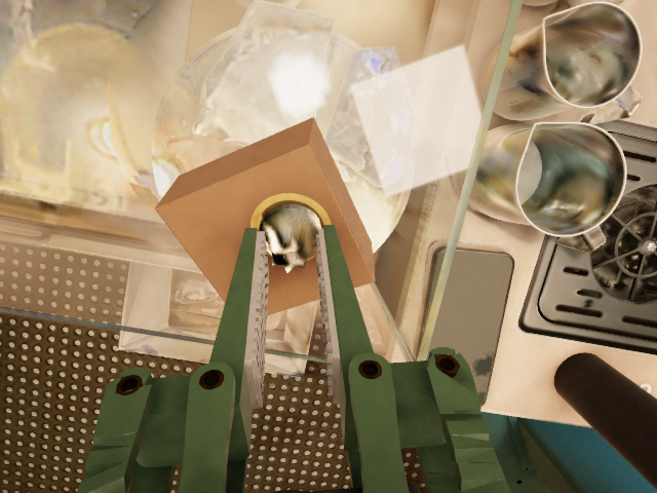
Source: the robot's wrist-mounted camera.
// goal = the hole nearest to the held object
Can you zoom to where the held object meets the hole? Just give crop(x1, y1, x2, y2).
crop(210, 190, 350, 330)
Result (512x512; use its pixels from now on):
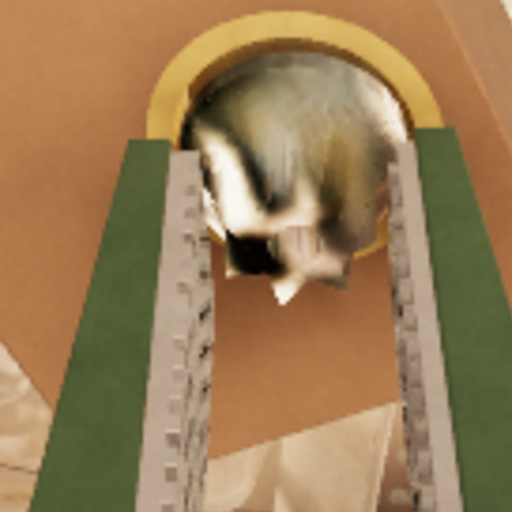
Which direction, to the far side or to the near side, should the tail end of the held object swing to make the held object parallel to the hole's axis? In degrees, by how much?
near side, 3°
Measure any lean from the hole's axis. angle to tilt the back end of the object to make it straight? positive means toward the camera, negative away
+3°
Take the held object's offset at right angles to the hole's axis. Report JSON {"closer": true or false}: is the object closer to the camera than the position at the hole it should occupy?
{"closer": true}
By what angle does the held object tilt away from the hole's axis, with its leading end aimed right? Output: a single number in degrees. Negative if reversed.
-7
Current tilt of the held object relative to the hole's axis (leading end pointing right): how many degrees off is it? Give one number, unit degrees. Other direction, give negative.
-7
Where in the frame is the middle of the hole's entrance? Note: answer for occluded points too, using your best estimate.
(295, 145)
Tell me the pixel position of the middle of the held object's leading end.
(293, 147)
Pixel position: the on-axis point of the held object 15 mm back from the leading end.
(295, 228)
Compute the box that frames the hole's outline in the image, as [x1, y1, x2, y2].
[174, 37, 416, 244]
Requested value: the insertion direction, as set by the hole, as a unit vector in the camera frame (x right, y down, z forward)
[0.03, -0.56, 0.83]
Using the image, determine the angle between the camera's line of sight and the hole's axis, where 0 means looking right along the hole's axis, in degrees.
33°
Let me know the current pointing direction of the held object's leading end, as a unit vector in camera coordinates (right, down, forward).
[-0.08, -0.62, 0.78]
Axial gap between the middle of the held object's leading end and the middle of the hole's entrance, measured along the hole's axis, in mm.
3.2 mm
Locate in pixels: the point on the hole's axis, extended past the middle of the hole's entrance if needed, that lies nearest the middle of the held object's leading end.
(293, 159)
